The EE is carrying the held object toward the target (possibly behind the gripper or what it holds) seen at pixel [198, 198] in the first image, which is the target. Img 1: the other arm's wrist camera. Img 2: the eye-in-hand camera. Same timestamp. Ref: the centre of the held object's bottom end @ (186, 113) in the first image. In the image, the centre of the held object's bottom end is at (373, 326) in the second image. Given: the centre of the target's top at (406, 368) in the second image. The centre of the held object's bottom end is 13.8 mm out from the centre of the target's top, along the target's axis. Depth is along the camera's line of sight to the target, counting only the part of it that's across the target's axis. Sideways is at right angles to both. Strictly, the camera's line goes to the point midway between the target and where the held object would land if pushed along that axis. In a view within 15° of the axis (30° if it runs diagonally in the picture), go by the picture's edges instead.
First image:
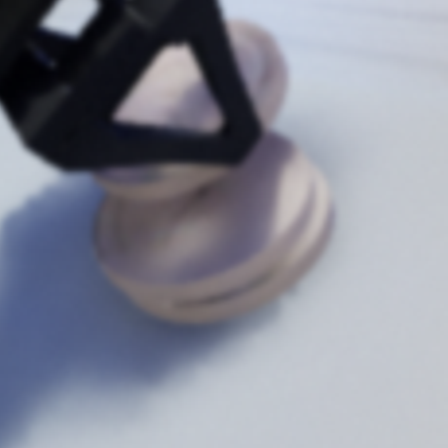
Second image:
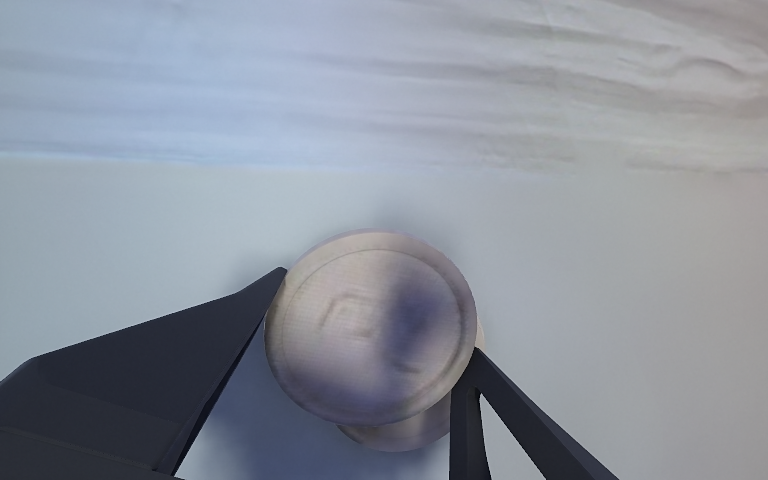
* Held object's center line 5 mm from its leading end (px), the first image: (180, 103)
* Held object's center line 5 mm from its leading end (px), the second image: (374, 332)
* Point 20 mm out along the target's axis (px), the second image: (420, 392)
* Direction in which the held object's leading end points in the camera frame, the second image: [-0.13, -0.23, 0.97]
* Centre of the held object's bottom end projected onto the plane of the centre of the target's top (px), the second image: (367, 315)
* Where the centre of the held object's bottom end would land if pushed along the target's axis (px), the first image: (198, 143)
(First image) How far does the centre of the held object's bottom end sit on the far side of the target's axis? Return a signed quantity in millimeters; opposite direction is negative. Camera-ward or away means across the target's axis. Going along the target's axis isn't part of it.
30.2
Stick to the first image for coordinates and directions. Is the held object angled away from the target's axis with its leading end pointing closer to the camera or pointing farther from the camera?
Farther
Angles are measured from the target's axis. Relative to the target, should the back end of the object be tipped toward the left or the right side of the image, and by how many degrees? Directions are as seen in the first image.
Toward the right side, 9.3 degrees
